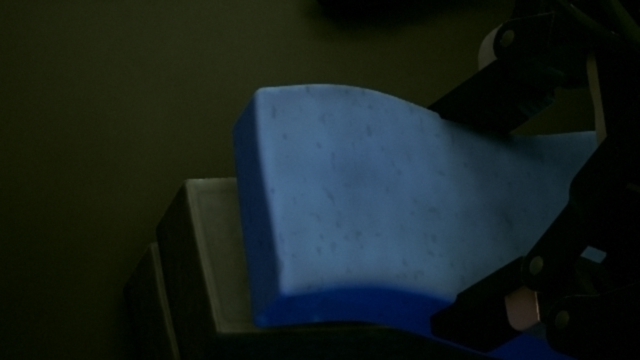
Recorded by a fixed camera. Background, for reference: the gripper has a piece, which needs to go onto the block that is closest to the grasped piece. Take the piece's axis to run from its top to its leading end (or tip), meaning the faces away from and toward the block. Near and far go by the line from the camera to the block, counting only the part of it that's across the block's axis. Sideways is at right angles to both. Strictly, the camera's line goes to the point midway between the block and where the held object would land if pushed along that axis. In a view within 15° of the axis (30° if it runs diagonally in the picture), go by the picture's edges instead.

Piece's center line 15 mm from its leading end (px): (445, 219)
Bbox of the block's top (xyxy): [181, 169, 627, 341]
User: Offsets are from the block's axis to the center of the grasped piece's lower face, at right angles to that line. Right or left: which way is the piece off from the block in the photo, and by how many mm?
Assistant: Right, 2.1 mm
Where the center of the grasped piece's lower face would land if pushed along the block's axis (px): (412, 258)
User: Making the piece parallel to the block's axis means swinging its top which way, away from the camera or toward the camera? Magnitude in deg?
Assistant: 2° toward
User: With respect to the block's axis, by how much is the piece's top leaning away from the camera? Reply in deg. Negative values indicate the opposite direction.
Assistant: 2
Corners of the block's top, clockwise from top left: (181, 175), (581, 169), (627, 321), (216, 341)
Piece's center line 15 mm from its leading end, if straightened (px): (442, 219)
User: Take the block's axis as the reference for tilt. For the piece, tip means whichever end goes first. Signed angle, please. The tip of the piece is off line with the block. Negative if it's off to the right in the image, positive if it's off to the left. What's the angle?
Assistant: 2°
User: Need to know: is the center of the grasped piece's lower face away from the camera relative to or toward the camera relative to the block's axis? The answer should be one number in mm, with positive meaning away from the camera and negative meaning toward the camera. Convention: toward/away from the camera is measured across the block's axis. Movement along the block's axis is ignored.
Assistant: -1.5
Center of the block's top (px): (409, 250)
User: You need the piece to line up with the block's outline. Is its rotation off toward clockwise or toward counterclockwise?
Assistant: It's off toward clockwise.
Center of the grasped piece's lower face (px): (422, 245)
